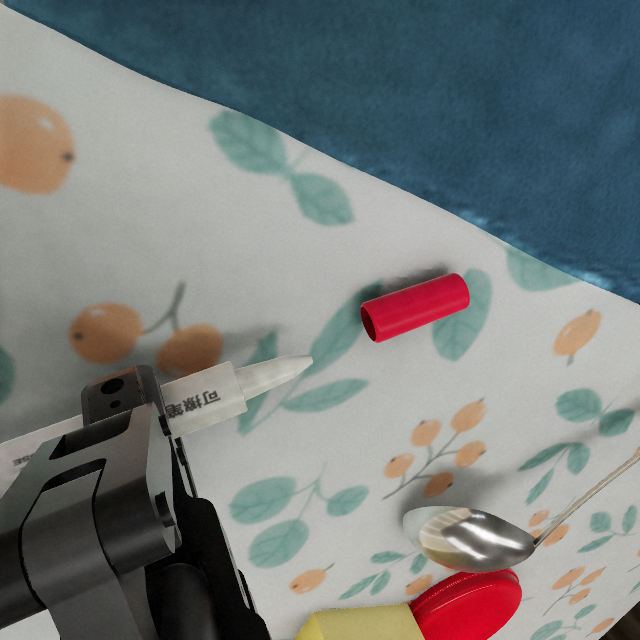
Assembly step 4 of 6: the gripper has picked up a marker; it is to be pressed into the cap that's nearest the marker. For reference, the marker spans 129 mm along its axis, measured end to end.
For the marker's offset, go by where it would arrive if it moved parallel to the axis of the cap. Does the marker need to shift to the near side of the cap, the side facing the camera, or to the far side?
far

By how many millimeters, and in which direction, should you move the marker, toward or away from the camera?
6.8 mm away from the camera

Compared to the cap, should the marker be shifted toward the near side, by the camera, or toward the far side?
Toward the far side, 6.8 mm.

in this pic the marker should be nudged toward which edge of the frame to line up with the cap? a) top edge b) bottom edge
a

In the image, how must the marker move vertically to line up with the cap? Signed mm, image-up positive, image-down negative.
+4.5 mm

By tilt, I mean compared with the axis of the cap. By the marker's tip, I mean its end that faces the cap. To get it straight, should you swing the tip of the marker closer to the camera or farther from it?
closer
